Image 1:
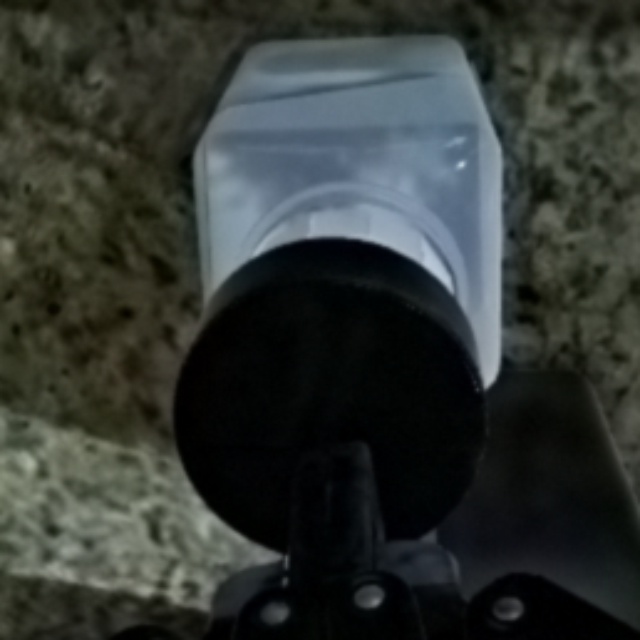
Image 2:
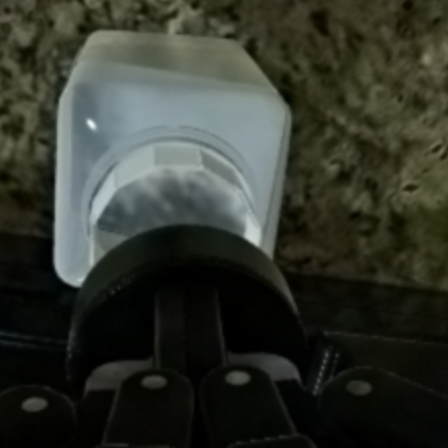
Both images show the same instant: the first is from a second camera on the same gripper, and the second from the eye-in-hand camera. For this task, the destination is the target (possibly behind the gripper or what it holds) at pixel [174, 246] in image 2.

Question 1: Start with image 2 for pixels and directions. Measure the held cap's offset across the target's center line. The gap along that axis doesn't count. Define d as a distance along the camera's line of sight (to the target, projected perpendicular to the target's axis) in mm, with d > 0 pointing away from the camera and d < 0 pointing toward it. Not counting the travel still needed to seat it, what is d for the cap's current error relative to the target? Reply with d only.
7.5
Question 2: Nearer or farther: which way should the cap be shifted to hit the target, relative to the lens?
Nearer
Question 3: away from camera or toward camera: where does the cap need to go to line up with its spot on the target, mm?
toward camera, 7.5 mm
